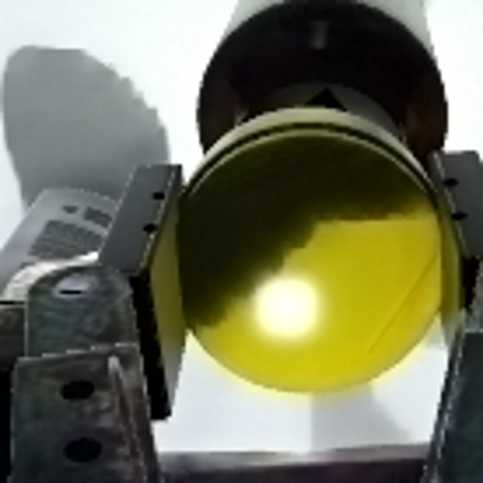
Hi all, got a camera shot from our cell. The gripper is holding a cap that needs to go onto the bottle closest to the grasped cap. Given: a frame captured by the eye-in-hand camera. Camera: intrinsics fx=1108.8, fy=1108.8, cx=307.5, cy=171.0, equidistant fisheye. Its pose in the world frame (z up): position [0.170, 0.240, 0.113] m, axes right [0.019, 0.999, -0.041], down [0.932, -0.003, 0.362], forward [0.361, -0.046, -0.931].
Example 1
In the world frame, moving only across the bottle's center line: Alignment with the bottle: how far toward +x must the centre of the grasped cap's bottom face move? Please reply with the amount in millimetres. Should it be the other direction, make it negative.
0

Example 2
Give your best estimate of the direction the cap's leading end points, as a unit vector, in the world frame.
[0.09, -0.05, -0.99]

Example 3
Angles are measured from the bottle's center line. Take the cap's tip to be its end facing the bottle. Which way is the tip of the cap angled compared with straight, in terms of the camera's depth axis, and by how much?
Away from the camera, 5°

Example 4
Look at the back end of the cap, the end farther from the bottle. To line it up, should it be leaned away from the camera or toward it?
Away

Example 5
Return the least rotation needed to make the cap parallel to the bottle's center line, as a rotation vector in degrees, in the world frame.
[3, 5, 0]
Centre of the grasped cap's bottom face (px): (308, 236)
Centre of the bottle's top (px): (317, 168)
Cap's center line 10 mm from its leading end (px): (308, 260)
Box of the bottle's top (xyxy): [228, 81, 407, 249]
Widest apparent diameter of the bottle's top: 181 px
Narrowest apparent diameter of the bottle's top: 168 px
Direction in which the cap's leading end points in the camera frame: [-0.01, -0.28, 0.96]
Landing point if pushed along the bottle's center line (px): (315, 167)
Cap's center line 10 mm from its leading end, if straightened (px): (305, 265)
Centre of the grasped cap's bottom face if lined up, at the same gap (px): (311, 236)
